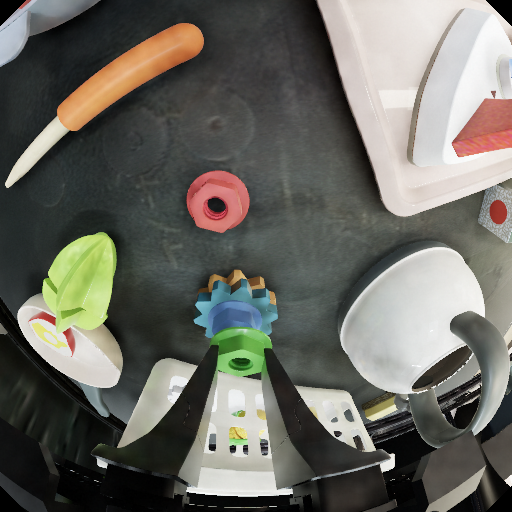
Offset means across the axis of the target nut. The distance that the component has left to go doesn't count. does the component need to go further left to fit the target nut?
yes
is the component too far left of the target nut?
no
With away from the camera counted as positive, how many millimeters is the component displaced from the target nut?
-3 mm
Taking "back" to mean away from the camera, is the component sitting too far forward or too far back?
too far forward
